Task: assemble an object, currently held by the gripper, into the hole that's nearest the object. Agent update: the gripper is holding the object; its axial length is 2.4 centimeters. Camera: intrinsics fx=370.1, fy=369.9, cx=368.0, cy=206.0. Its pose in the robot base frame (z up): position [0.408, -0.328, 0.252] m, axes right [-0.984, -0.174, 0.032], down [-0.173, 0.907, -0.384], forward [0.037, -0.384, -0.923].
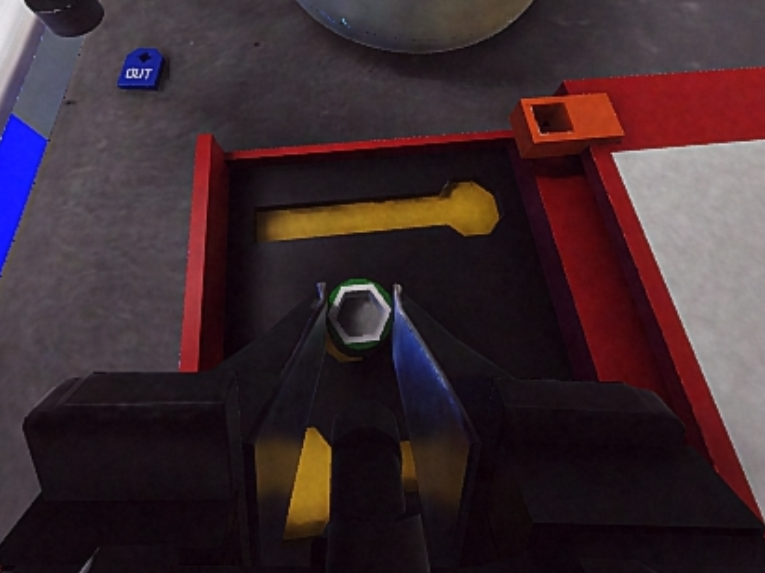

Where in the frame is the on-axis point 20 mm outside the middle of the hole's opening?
[349, 322]
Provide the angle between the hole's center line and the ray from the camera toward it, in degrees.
5°
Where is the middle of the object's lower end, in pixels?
[357, 325]
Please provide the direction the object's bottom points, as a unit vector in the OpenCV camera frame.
[-0.05, 0.46, 0.89]
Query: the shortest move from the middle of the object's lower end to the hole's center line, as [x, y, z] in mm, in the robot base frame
[3.0, 0.4, 0.0]
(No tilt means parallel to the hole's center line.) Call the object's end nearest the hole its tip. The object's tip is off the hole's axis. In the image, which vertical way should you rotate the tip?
Up
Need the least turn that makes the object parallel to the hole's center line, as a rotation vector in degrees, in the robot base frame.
[-5, 0, 0]
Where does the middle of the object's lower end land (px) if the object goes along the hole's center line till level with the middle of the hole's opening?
[357, 327]
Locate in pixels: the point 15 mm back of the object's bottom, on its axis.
[358, 318]
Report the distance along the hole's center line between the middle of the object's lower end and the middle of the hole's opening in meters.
Unclear when looking along the axis: probably 0.0000 to 0.0160 m. A side view would settle it.
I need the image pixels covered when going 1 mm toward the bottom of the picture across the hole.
2.7
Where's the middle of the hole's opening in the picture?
[349, 327]
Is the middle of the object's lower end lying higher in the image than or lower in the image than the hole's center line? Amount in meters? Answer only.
Lower, 0.0001 m
